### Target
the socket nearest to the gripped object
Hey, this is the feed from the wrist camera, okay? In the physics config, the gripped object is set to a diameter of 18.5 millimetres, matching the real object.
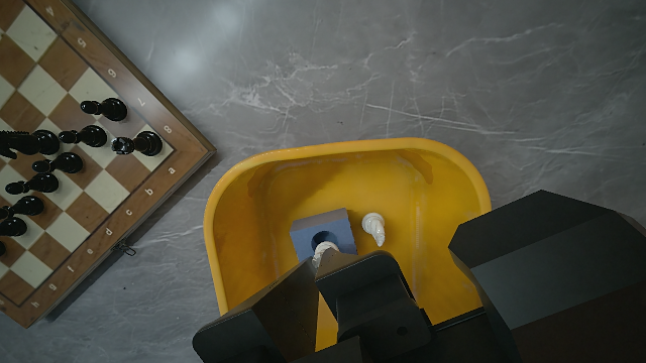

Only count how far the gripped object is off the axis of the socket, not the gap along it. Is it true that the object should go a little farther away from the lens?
No

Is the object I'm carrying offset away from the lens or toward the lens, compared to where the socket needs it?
It's offset away from the lens.

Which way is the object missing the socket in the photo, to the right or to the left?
It's missing it to the right.

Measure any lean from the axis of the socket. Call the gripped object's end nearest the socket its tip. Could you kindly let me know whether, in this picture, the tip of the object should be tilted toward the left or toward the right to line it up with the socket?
The tip should be tilted toward the left.

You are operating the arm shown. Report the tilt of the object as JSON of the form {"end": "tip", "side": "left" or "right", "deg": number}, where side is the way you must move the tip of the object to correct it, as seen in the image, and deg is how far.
{"end": "tip", "side": "left", "deg": 9.5}

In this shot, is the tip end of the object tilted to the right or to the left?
It's tilted to the right.

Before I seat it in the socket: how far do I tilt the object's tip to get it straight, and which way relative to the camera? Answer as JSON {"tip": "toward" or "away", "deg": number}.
{"tip": "toward", "deg": 18.8}
